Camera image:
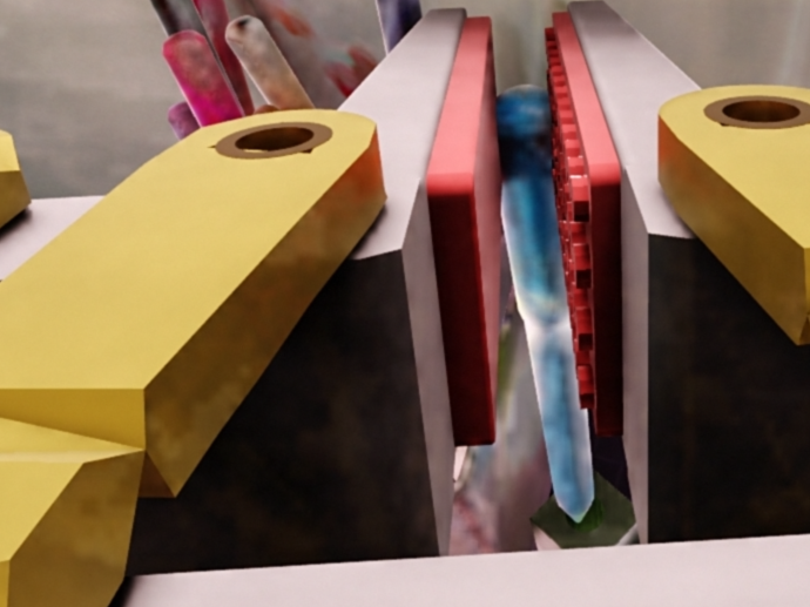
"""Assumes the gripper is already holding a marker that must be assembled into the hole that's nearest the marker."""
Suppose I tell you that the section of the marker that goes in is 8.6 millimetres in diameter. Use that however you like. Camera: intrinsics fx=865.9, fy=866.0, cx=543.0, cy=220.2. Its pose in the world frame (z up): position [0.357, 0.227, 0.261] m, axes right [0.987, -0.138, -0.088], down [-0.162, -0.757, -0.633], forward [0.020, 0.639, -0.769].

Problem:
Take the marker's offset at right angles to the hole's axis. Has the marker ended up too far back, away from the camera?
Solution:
No

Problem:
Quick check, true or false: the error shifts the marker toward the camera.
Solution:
True

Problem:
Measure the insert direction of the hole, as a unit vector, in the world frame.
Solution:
[0.00, 0.00, -1.00]

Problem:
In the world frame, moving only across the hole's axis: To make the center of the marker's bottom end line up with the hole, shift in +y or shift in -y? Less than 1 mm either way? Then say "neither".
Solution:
+y

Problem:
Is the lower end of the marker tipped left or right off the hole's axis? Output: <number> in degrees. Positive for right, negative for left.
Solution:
-1

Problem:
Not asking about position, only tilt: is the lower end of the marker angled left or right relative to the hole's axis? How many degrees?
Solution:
Left, 1°

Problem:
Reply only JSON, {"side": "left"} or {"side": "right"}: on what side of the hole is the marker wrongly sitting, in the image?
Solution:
{"side": "left"}

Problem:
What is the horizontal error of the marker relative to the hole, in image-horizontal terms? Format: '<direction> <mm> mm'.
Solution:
left 1.8 mm

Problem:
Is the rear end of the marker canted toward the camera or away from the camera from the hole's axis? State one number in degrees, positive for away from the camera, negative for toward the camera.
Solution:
1

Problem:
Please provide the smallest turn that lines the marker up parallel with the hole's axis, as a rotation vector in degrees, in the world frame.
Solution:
[1, -1, 0]

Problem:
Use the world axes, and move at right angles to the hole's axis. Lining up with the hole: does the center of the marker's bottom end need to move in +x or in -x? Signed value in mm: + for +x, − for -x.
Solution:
1.9
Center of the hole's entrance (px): (584, 512)
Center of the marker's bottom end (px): (577, 519)
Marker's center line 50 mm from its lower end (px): (564, 417)
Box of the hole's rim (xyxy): [564, 492, 604, 532]
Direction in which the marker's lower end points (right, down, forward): [0.08, 0.65, 0.76]
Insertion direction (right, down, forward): [0.09, 0.63, 0.77]
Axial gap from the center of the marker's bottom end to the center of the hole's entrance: 7.1 mm
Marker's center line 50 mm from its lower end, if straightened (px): (562, 422)
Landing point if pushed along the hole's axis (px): (579, 530)
